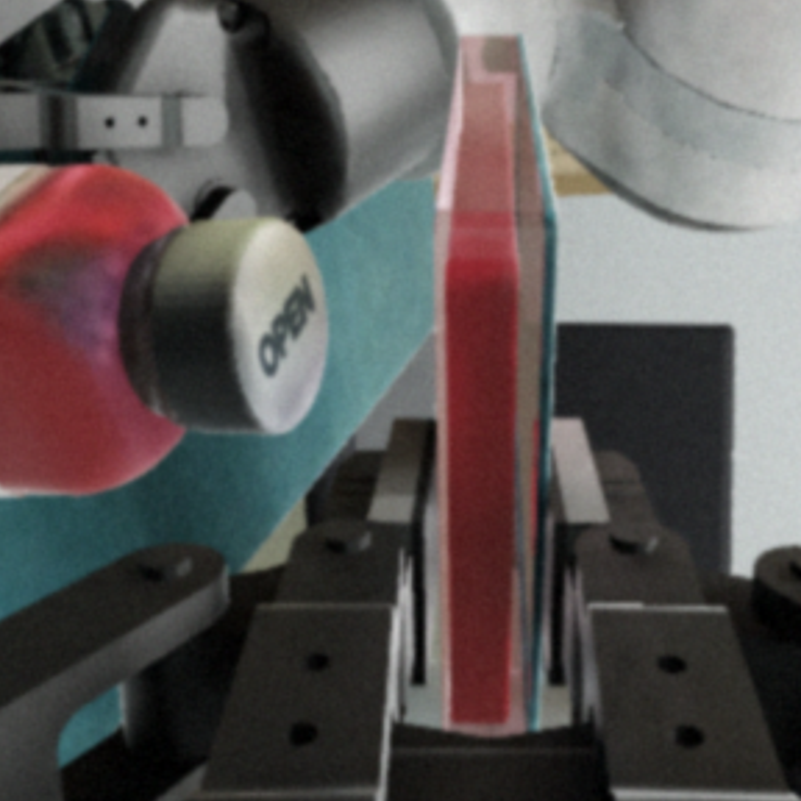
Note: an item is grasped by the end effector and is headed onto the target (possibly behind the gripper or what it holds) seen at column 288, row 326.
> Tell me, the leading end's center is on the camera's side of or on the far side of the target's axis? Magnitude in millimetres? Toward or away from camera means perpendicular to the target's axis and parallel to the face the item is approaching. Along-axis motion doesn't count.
9.6 mm to the camera's side

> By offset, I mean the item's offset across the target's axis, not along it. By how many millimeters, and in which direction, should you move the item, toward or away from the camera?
9.6 mm away from the camera

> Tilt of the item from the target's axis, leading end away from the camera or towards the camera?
Towards

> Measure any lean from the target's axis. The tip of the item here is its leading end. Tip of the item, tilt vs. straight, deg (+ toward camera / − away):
15°

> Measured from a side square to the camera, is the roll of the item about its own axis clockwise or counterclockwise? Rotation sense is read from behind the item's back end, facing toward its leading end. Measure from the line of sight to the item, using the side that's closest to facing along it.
Counterclockwise

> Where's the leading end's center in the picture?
[453, 336]

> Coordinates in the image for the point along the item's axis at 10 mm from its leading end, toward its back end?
[508, 336]

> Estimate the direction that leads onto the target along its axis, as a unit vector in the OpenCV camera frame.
[-0.97, -0.01, 0.26]

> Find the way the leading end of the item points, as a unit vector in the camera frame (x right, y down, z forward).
[-1.00, -0.01, 0.00]

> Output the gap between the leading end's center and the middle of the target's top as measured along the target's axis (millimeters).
37.1

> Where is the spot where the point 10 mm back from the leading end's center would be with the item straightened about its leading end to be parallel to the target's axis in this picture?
[507, 336]

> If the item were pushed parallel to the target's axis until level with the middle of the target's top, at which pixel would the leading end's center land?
[266, 335]
